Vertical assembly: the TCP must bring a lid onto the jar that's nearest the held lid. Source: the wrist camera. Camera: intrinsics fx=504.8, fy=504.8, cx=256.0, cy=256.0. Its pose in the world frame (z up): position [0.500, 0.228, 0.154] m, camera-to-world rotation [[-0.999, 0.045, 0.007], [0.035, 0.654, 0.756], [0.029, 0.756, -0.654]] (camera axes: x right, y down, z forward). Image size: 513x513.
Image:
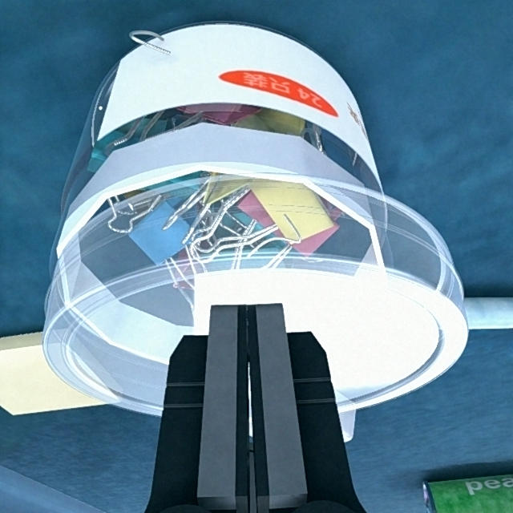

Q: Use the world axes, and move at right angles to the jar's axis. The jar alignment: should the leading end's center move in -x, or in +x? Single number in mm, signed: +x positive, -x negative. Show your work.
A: Move right ≈ -8.3 mm, along [-1.00, 0.06, 0.00]
Move away from the camera ≈ 6.3 mm, along [0.06, 1.00, 0.00]
x: -8.3 × -1.0 + 6.3 × 0.06 = 8.7 mm
Final answer: +8.7
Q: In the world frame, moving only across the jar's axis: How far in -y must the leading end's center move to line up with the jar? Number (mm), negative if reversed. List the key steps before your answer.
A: Move right ≈ -8.3 mm, along [-1.00, 0.06, 0.00]
Move away from the camera ≈ 6.3 mm, along [0.06, 1.00, 0.00]
y: -8.3 × 0.06 + 6.3 × 1.0 = 5.8 mm
Final answer: -5.8
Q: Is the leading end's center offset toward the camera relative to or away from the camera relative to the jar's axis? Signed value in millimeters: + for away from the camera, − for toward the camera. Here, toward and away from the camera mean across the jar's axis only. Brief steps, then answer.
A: Leading end at x=254, y=300, jar at x=224, y=293
Gap along the axis ≈ 7.4 mm
Pushed straight on, it lands at x=254, y=279
Its miss has a component of 13.6 px toward the camera
Scale that way ≈ 2.16 px/mm
Offset = 13.6 / 2.16 = 6.3 mm
Final answer: -6.3
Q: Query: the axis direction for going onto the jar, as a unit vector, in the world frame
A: [0.00, 0.00, -1.00]
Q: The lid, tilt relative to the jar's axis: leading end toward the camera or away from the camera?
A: toward
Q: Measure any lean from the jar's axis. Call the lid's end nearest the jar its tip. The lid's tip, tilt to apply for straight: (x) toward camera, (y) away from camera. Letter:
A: y
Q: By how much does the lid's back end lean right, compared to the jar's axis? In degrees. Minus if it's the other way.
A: 0
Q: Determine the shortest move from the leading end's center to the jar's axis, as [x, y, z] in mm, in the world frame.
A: [8.6, 5.8, 0.0]
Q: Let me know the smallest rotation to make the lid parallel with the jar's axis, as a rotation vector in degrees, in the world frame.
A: [7, 0, 0]
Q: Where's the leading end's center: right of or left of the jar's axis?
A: right
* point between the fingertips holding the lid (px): x=248, y=362
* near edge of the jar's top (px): x=219, y=165
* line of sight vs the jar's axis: 53°
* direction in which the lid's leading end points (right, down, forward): [-0.03, -0.83, 0.55]
